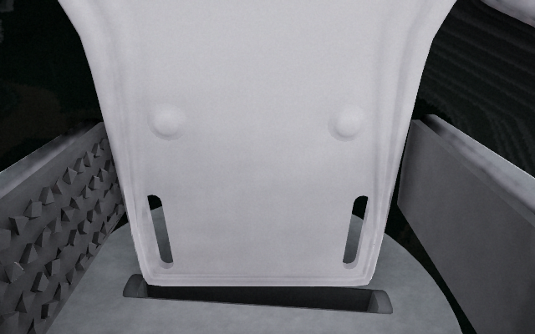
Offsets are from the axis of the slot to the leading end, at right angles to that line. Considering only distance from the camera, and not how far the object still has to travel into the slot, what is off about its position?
It is too far from the camera

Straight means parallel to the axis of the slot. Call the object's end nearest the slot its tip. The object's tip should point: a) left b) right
a
